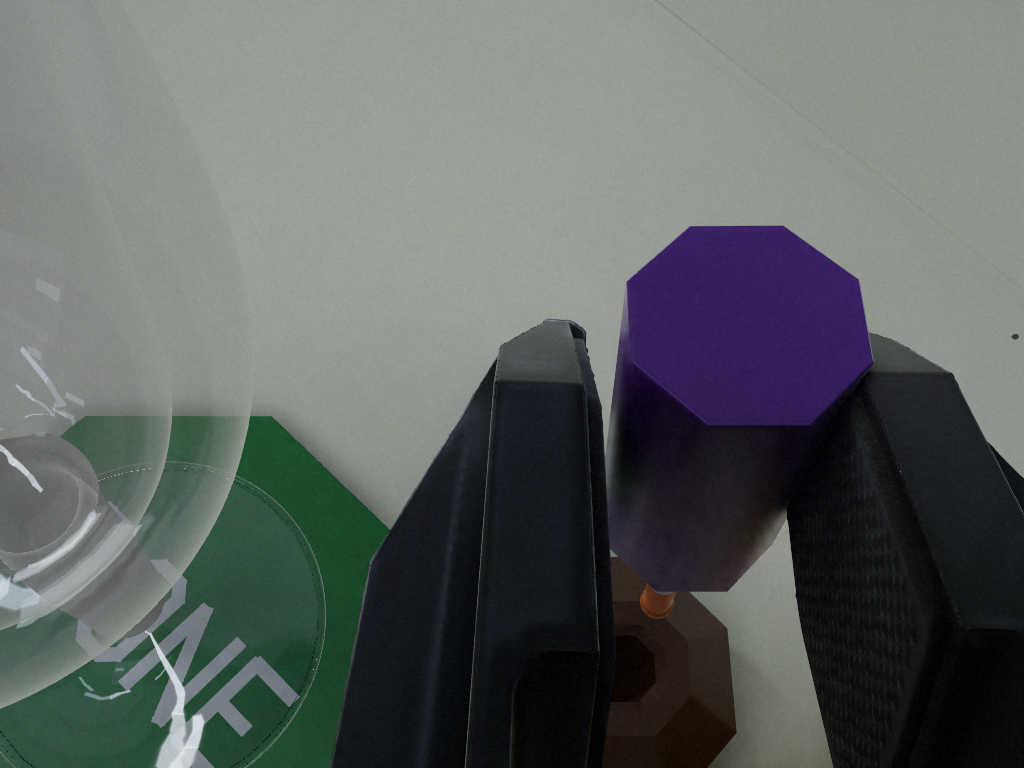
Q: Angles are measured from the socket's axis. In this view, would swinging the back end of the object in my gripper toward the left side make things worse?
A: Yes

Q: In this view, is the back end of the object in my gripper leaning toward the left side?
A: Yes

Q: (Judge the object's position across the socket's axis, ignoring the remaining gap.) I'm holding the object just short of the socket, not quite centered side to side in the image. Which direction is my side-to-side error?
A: Leftward.

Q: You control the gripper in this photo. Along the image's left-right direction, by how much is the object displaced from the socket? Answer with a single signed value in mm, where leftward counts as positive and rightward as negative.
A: +2 mm

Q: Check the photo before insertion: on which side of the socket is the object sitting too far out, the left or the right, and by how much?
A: The left, 2 mm

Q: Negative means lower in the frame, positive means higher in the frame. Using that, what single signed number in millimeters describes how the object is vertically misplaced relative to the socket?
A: +3 mm

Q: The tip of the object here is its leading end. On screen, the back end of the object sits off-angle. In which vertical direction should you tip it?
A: Down
